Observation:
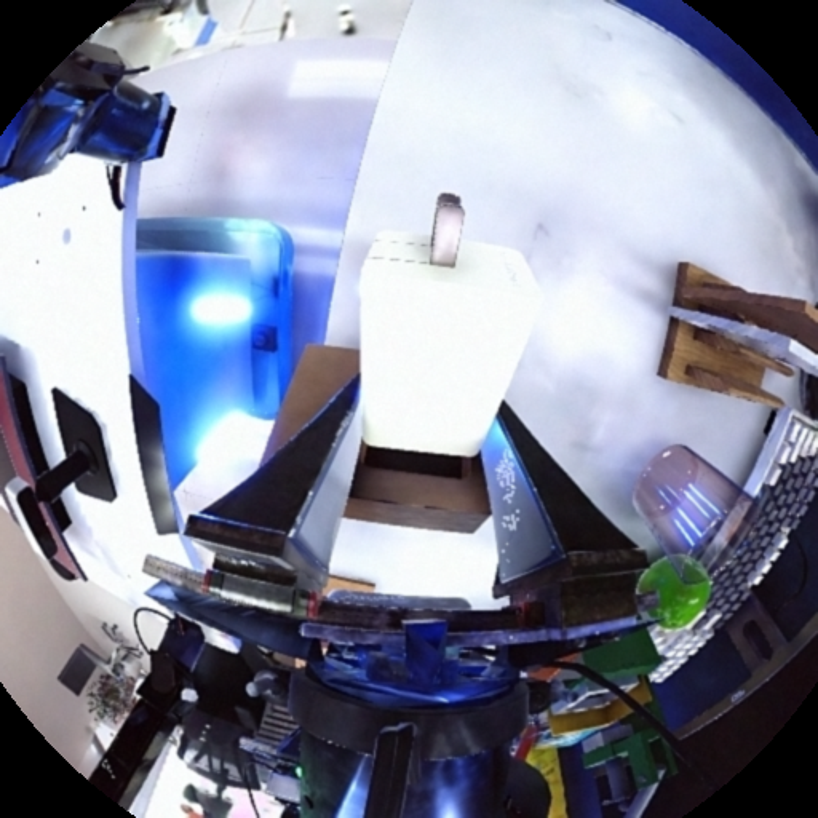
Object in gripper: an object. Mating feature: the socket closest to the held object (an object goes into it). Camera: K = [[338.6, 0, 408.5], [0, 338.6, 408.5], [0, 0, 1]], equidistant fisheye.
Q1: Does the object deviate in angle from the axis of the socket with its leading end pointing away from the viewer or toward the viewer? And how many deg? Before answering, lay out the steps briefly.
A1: If it were straight, the object would be seen about 35° from end-on
It's seen about 40° from end-on
Its rear end leans 40 - 35 = 5° away from the viewer, so its leading end points toward the viewer
Answer: Toward, 5°
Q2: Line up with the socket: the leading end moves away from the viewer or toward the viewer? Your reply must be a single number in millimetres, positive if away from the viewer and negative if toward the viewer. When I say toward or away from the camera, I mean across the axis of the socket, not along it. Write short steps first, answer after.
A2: Leading end at (422, 417), socket at (418, 437)
Gap along the axis ≈ 11.6 mm
Pushed straight in, it lands at (419, 433)
Its miss has a component of 4.3 px away from the viewer
Scale that way ≈ 2.04 px/mm
Offset = 4.3 / 2.04 = 2.1 mm
Answer: -2.1
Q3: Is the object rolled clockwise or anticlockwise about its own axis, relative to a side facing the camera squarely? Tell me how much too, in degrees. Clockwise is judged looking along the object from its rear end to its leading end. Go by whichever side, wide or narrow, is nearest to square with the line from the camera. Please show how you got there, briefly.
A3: Across its leading end, its midline runs from (366, 411) to (477, 423)
Square to the camera, that would run from (368, 406) to (477, 428)
So it's rolled about 6° anticlockwise
Answer: Anticlockwise, 6°
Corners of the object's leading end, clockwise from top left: (372, 382), (475, 394), (480, 458), (360, 445)
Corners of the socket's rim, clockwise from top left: (371, 399), (471, 413), (470, 480), (358, 465)
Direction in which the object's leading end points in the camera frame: [-0.09, 0.65, 0.75]
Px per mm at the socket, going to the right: 2.4
